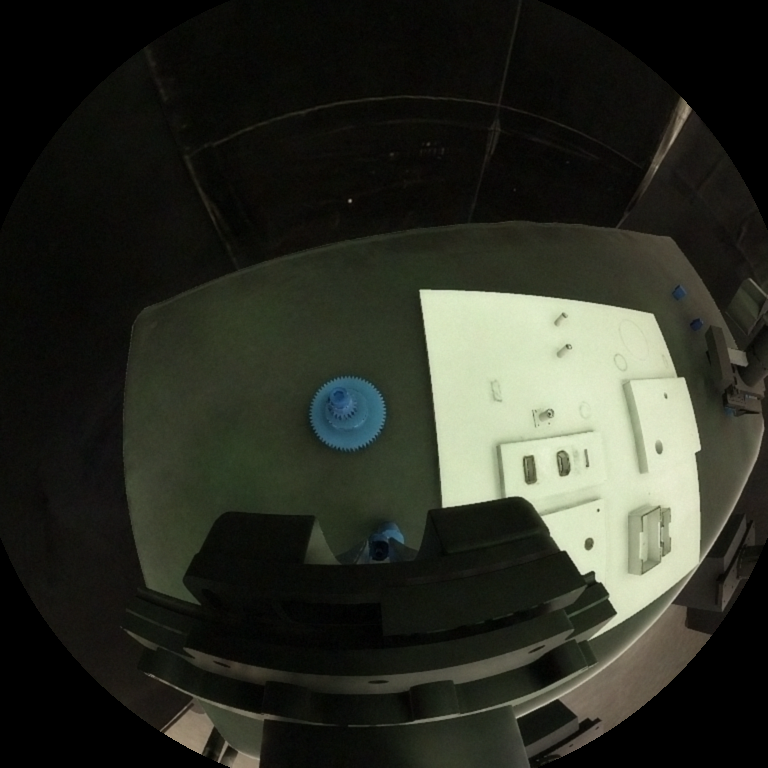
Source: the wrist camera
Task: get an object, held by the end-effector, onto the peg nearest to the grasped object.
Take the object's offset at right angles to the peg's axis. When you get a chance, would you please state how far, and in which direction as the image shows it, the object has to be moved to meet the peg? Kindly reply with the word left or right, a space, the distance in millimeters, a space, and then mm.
right 7.7 mm
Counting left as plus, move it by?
-7.7 mm
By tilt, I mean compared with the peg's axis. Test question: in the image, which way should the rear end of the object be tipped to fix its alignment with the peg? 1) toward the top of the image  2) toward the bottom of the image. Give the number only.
1
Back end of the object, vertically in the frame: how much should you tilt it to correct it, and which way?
5°, up
